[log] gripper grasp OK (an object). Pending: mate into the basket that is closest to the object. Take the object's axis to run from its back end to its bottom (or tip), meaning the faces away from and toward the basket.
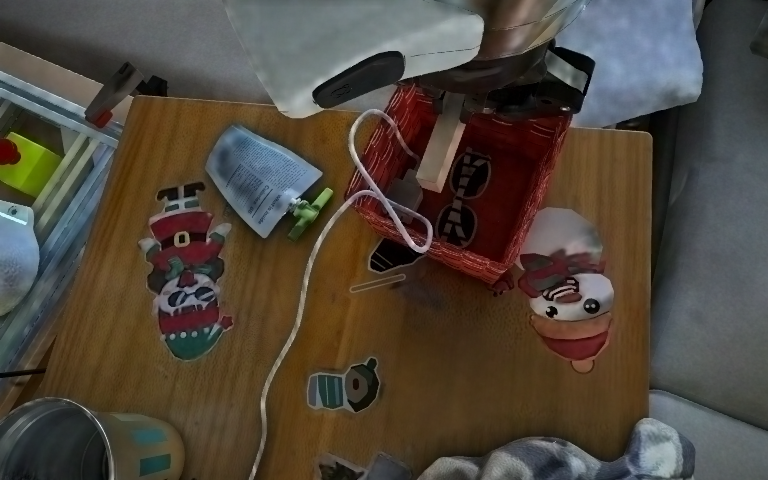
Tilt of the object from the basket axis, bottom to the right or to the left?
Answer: right
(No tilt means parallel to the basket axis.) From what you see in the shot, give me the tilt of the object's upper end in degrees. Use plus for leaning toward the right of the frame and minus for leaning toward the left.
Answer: -6.2°
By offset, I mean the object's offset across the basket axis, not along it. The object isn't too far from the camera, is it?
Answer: Yes, it is.
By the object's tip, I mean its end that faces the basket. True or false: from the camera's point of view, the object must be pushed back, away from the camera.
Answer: False
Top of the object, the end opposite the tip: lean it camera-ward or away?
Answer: Away
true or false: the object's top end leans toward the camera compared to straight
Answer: true
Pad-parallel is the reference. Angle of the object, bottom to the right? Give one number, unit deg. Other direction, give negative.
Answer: 10.4
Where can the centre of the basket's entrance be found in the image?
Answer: (457,160)
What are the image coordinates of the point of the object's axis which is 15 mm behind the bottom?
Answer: (446,134)
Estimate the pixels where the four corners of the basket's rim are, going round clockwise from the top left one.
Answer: (412,66), (570,117), (508,268), (344,203)
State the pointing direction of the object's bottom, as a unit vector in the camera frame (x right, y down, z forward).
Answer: [0.23, 0.17, 0.96]
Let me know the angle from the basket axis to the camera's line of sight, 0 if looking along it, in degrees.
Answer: 25.4
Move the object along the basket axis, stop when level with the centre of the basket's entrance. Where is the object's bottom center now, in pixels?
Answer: (449,152)
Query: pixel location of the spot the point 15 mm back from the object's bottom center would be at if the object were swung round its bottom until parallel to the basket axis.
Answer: (448,131)
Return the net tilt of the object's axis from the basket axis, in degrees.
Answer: 9.2
